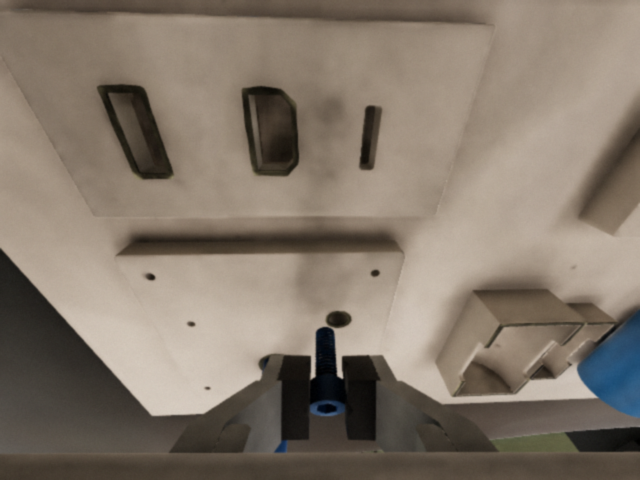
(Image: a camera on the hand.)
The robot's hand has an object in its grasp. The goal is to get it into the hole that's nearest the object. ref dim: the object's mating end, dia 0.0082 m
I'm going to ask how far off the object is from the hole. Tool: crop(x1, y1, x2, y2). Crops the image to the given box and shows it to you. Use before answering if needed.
crop(240, 280, 380, 420)
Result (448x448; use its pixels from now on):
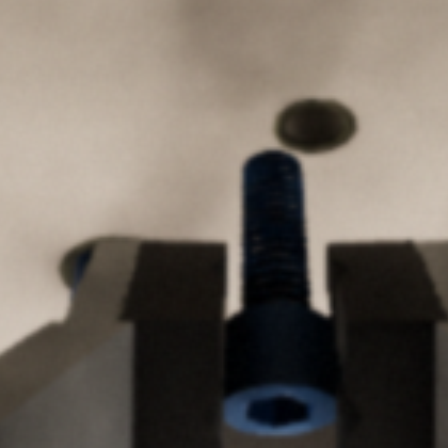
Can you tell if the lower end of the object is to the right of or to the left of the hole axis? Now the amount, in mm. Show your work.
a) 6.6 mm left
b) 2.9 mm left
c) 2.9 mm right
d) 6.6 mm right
Leading end at (272, 168), hole at (315, 127)
Gap along the axis ≈ 9.4 mm
Pushed straight in, it lands at (268, 112)
Its miss has a component of 44.7 px left
Scale that way ≈ 6.78 px/mm
Offset = 44.7 / 6.78 = 6.6 mm
Answer: a
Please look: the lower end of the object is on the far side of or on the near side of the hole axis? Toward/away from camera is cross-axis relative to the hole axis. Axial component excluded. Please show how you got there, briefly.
Leading end at (272, 168), hole at (315, 127)
Gap along the axis ≈ 9.4 mm
Pushed straight in, it lands at (268, 112)
Its miss has a component of 19.3 px to the near side
Scale that way ≈ 4.44 px/mm
Offset = 19.3 / 4.44 = 4.3 mm
Answer: near side
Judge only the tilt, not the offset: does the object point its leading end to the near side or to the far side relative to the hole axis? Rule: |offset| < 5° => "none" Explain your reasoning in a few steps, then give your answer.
If it were straight, the object would be seen about 55° from end-on
It's seen about 56° from end-on
Its rear end leans 56 - 55 = 1° to the far side, so its leading end points to the near side
Answer: none
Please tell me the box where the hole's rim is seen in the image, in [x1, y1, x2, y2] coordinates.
[285, 107, 344, 146]
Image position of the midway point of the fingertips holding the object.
(275, 294)
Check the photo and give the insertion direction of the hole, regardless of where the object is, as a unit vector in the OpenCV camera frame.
[-0.04, -0.54, 0.84]
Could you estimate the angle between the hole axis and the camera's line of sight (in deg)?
52°
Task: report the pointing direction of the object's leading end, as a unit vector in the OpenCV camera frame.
[-0.01, -0.56, 0.83]
